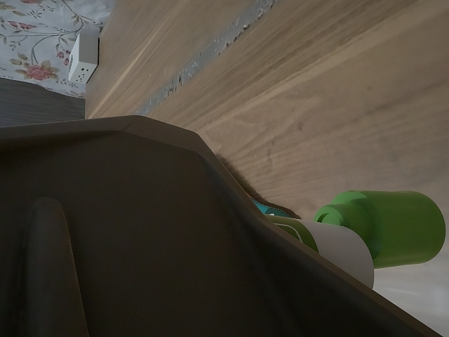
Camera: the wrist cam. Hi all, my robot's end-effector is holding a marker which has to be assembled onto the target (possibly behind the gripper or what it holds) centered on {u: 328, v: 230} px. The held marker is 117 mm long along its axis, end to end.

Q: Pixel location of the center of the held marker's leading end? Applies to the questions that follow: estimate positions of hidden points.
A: (336,270)
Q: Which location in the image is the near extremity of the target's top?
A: (348,227)
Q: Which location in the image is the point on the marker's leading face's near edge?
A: (376,270)
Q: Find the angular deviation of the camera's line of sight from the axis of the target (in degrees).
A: 45 degrees
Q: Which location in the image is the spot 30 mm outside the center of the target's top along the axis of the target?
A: (196,235)
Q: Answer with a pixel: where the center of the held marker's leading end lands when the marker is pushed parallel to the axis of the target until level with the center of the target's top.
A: (343,269)
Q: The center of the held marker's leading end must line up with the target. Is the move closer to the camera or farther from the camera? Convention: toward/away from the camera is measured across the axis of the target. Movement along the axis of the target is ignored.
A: Farther
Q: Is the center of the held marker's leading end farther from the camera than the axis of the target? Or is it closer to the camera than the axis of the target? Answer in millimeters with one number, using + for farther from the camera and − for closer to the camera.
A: -3
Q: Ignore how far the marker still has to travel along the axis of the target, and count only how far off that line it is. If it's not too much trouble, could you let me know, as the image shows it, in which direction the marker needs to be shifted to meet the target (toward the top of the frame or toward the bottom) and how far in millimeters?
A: Toward the top of the frame, 8 mm
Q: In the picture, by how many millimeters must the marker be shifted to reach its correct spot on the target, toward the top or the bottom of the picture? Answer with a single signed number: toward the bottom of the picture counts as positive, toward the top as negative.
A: -8 mm
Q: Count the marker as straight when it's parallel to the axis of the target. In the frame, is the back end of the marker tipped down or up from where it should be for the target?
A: up
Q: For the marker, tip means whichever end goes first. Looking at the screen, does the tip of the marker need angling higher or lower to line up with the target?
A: Higher
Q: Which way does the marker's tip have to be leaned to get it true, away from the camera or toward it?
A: Toward
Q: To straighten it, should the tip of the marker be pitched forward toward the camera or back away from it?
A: The tip should be pitched forward toward the camera.
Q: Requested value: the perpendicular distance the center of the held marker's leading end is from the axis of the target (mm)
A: 8 mm
